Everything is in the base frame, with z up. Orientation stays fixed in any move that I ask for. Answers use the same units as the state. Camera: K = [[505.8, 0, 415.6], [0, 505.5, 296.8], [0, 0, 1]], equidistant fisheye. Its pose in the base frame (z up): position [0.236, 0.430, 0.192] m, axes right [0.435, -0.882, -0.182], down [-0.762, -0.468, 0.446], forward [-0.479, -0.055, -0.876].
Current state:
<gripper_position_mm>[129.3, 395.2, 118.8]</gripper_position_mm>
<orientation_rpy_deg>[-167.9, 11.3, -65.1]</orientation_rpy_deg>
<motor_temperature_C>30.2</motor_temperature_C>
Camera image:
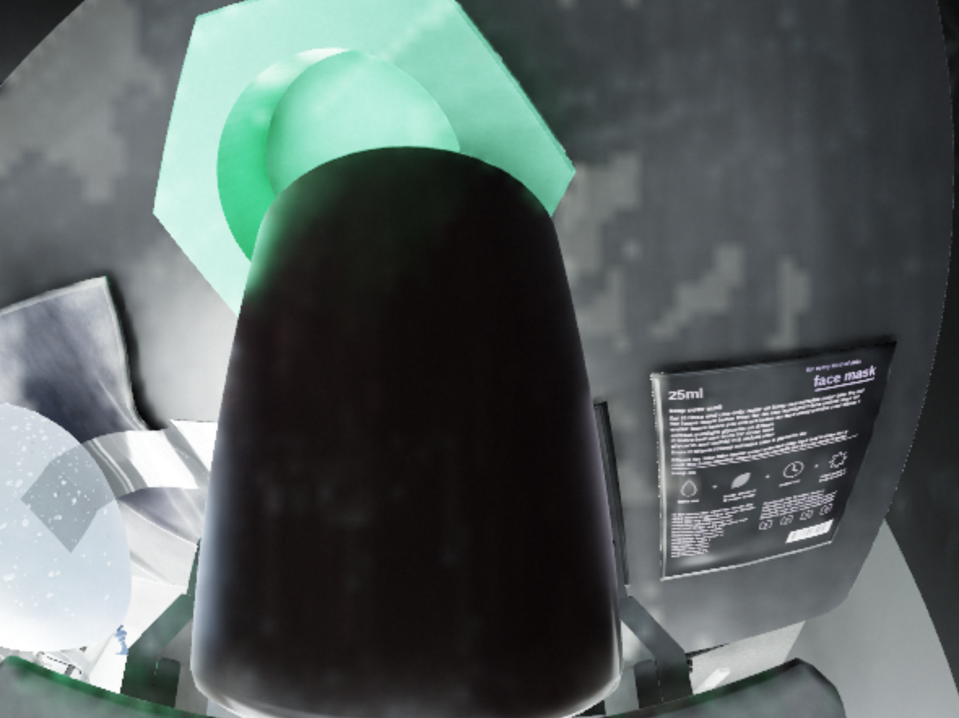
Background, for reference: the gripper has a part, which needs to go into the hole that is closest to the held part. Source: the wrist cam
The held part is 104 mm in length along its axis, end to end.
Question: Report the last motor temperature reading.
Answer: 30.2 C
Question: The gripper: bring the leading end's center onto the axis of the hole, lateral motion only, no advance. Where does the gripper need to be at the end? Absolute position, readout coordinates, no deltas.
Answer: [131.0, 427.4, 118.8]
